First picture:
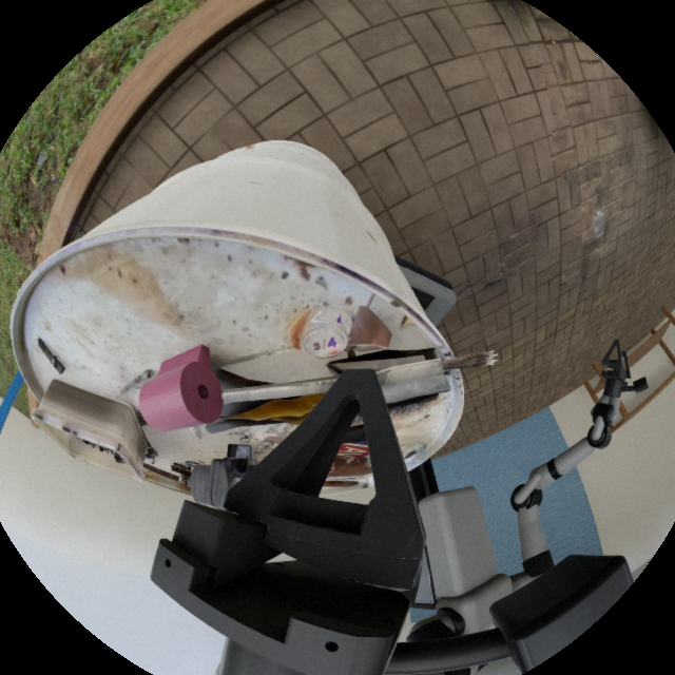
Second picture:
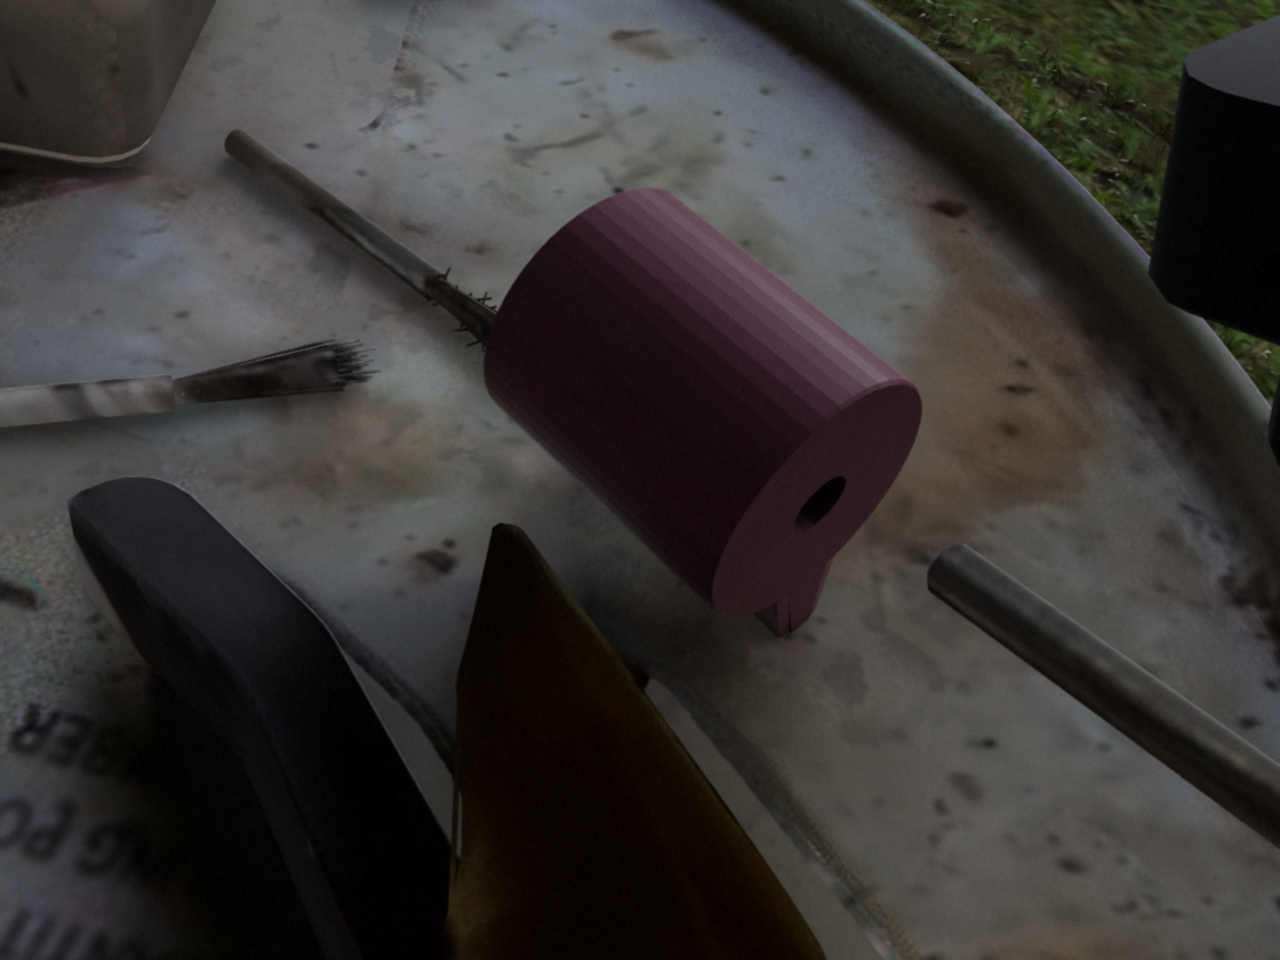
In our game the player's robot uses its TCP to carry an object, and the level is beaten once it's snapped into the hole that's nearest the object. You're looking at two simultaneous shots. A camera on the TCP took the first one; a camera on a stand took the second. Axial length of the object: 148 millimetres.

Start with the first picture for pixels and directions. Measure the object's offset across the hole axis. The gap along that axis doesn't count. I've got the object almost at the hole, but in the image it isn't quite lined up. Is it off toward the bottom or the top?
bottom
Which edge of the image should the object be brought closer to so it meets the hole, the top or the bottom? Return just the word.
top
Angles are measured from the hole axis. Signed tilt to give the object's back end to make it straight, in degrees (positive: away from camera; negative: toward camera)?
+3°
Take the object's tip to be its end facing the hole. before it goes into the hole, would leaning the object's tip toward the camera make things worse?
no
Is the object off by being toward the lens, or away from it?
Toward the lens, 4 mm.
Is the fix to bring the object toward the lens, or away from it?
Away from the lens, 4 mm.
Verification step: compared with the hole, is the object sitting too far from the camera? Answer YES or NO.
NO
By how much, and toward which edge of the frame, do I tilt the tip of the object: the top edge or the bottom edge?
9° toward the bottom edge
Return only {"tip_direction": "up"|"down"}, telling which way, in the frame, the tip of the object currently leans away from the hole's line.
{"tip_direction": "up"}
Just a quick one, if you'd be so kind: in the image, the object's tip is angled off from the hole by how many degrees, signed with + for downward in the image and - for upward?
-9°
